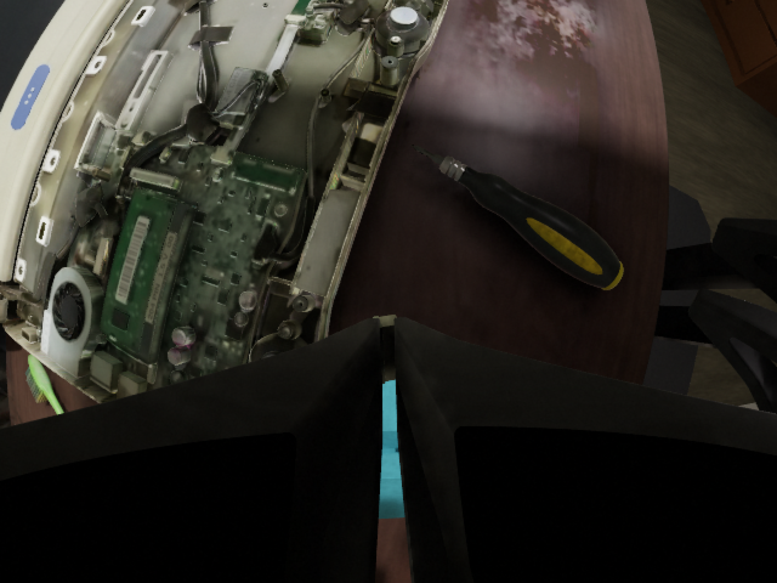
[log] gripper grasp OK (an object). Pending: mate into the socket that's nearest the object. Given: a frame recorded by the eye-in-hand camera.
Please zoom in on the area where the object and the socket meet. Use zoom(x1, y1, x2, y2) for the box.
zoom(270, 290, 470, 490)
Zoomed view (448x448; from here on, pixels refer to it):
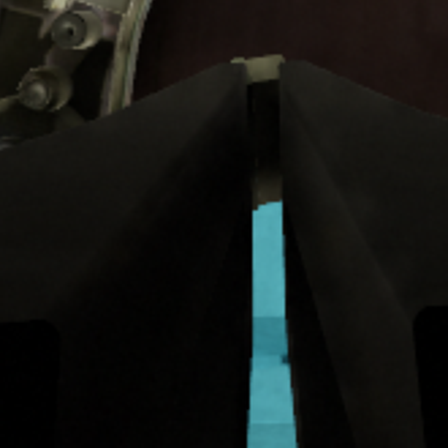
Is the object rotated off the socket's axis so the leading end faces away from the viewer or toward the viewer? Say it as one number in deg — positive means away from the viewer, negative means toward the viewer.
2
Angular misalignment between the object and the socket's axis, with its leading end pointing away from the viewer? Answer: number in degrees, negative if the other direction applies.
2
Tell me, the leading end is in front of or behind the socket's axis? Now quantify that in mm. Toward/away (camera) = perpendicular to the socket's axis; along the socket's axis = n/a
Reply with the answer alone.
1.5 mm in front
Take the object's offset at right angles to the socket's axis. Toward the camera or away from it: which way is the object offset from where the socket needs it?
Toward
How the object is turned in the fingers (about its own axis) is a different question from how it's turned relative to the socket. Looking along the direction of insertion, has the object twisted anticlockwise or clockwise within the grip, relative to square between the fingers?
anticlockwise
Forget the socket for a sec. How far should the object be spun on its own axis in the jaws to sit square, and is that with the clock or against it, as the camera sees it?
12 degrees with the clock
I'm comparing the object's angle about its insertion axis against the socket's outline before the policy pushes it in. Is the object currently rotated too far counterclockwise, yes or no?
Yes.
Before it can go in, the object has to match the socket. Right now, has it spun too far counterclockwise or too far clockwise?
counterclockwise
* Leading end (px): (266, 194)
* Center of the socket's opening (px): (275, 341)
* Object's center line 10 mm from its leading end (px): (263, 128)
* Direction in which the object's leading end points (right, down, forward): [0.02, 0.83, 0.56]
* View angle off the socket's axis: 33°
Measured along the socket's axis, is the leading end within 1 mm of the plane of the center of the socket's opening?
No
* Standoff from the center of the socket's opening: 31.1 mm
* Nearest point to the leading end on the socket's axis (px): (265, 185)
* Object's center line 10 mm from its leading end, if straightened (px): (261, 125)
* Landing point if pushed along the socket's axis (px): (275, 350)
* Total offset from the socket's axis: 1.5 mm
